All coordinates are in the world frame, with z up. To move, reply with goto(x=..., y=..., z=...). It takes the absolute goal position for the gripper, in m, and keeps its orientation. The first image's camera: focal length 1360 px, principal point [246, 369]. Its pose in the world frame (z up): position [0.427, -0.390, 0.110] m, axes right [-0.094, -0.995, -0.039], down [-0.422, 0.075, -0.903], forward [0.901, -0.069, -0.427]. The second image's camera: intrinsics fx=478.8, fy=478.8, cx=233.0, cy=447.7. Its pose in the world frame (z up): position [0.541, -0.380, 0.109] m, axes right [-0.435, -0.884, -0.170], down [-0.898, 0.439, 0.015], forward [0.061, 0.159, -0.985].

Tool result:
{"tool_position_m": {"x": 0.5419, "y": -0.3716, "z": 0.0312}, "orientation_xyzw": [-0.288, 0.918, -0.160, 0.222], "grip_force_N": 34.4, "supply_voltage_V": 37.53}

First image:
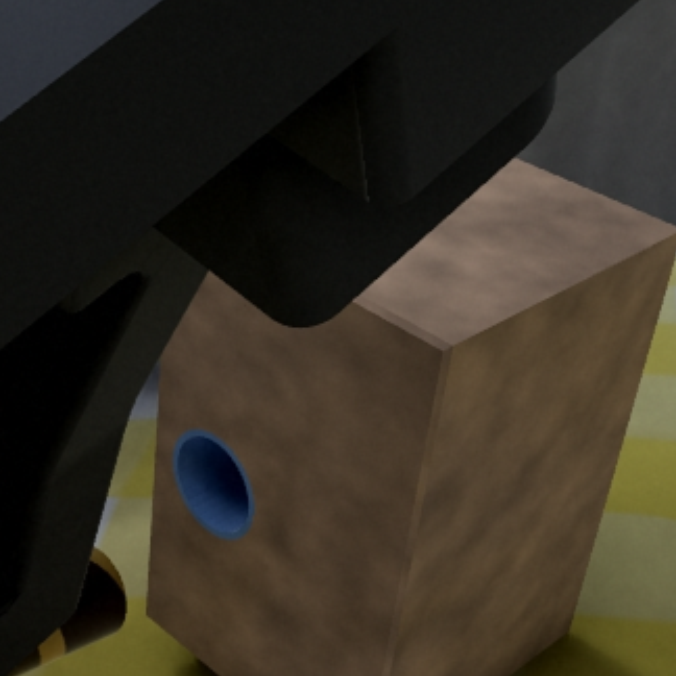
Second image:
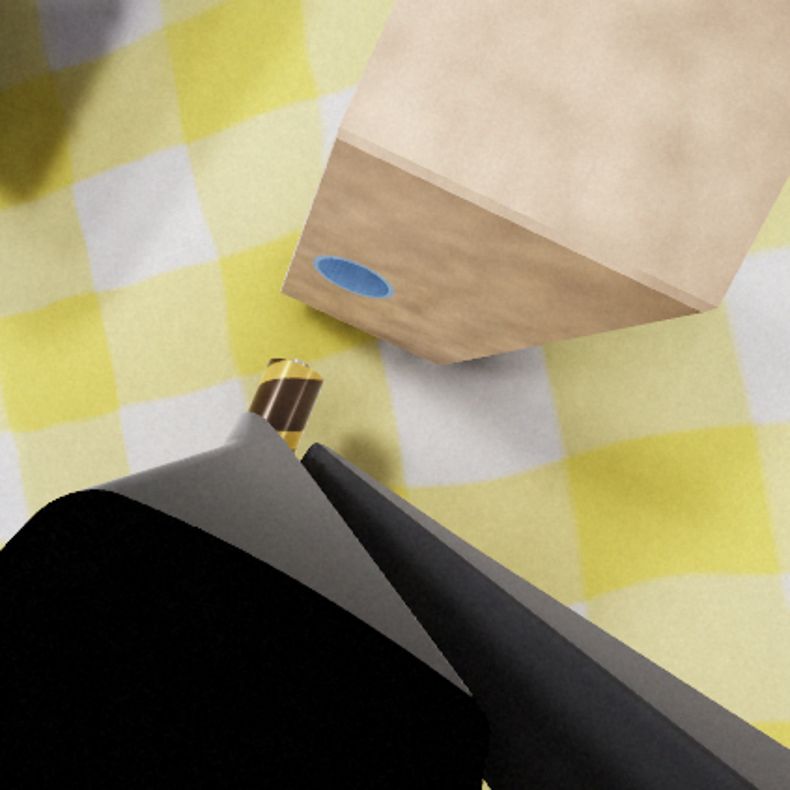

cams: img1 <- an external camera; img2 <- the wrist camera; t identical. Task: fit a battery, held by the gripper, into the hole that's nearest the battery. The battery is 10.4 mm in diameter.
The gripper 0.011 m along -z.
goto(x=0.5419, y=-0.3716, z=0.0202)
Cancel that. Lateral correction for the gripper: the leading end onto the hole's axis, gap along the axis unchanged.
goto(x=0.5398, y=-0.3733, z=0.0390)
